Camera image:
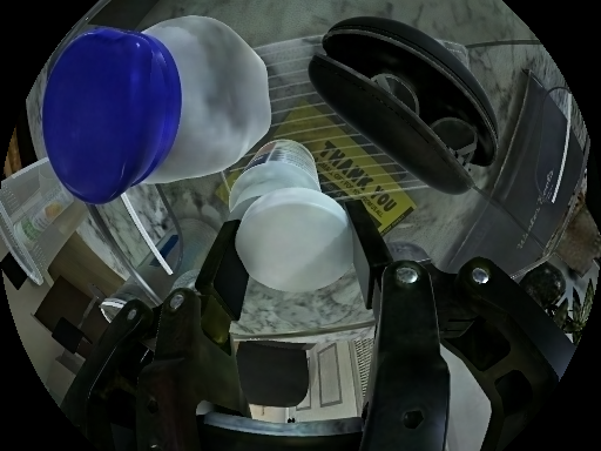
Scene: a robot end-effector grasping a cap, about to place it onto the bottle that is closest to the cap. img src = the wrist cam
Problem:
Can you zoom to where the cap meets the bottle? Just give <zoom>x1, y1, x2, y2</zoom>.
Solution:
<zoom>200, 130, 410, 340</zoom>
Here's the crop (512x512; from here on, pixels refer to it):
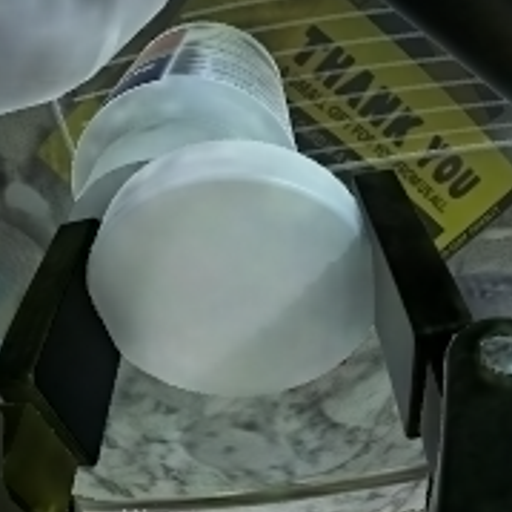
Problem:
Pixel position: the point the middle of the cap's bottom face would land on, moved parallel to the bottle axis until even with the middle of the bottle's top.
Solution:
(234, 248)
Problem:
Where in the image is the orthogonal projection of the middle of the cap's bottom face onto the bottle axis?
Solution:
(169, 276)
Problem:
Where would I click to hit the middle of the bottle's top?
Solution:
(171, 260)
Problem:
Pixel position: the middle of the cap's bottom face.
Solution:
(234, 264)
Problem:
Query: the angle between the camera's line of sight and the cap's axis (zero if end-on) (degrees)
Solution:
38.9
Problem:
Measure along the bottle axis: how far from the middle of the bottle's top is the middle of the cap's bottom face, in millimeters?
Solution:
4 mm
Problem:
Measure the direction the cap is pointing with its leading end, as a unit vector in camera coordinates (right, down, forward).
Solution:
[0.01, -0.58, 0.82]
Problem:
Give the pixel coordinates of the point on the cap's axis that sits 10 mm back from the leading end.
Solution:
(233, 305)
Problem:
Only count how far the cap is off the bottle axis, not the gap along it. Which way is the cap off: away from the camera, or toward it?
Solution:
toward
